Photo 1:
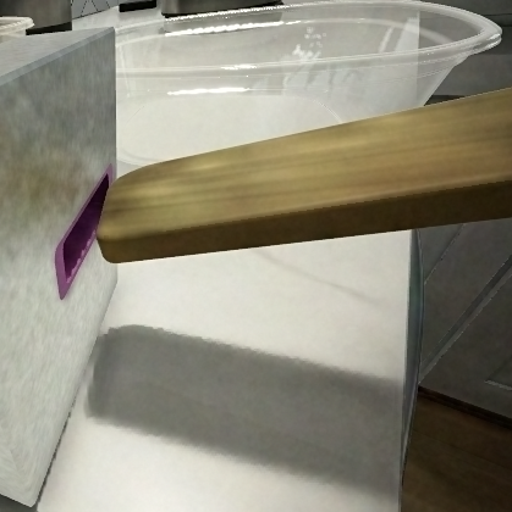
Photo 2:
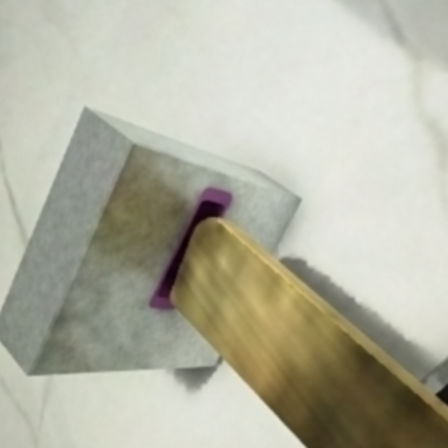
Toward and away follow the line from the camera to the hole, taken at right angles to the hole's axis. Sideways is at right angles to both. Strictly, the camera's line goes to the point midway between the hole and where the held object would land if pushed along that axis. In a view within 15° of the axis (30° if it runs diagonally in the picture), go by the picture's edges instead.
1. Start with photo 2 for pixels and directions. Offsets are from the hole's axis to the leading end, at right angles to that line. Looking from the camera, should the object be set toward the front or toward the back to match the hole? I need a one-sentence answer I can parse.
It should be set toward the back.

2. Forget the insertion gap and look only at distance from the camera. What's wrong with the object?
Too close to the camera.

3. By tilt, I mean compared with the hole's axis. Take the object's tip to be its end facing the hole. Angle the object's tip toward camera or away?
toward

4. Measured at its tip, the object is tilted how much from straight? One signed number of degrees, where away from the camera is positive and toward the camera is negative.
+15°

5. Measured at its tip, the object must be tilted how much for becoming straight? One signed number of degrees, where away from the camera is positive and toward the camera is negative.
-15°

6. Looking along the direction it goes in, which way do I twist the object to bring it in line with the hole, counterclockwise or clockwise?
Twist it 2° clockwise.

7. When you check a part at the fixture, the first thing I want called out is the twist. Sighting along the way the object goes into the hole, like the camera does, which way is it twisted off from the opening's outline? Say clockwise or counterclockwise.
counterclockwise

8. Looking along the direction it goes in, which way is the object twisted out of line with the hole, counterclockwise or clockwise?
It's twisted 2° counterclockwise out of line.
